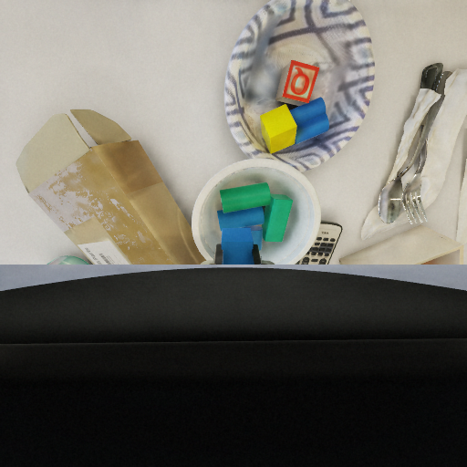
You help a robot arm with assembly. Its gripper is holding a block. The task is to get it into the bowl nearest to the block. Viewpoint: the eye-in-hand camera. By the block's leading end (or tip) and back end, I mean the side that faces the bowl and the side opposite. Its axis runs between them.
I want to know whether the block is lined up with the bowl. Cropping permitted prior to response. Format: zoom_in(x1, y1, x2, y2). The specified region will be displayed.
zoom_in(80, 80, 360, 360)
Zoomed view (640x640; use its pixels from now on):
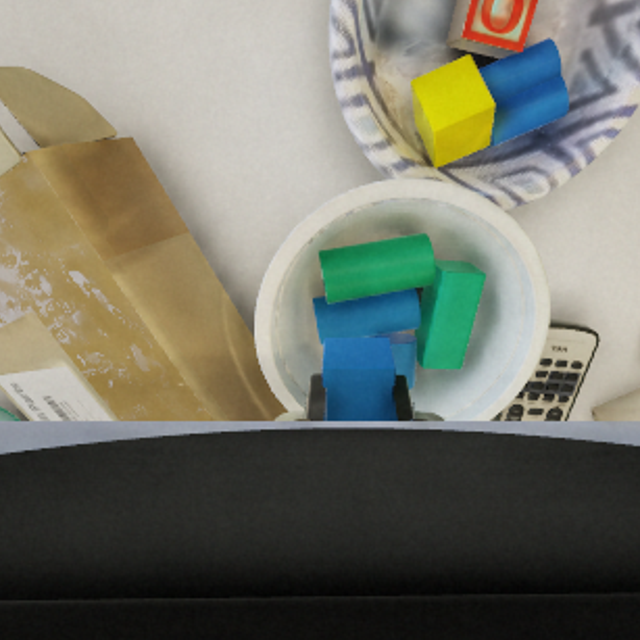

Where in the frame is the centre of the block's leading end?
(356, 391)

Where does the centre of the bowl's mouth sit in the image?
(401, 335)

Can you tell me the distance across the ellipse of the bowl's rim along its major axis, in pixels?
266 px

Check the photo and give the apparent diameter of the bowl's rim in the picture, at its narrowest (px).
238 px

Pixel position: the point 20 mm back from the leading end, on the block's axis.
(357, 415)

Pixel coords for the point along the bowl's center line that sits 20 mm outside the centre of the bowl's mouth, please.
(407, 353)

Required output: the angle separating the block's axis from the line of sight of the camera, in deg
32.7°

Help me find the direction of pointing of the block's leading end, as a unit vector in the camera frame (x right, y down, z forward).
[-0.02, -0.46, 0.89]

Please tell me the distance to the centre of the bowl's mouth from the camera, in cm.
23.9 cm

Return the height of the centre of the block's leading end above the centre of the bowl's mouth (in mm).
26 mm

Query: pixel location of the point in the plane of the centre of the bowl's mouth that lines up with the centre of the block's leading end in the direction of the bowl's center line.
(353, 366)

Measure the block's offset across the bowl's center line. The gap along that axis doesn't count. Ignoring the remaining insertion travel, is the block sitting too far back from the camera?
Yes.

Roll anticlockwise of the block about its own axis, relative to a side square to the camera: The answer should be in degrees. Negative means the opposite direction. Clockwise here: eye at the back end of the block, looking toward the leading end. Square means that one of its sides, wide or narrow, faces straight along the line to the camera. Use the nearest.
-3.4

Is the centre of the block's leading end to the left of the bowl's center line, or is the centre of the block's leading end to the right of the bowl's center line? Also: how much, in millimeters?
left, 28 mm

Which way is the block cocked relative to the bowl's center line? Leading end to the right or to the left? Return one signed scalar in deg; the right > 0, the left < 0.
1.1
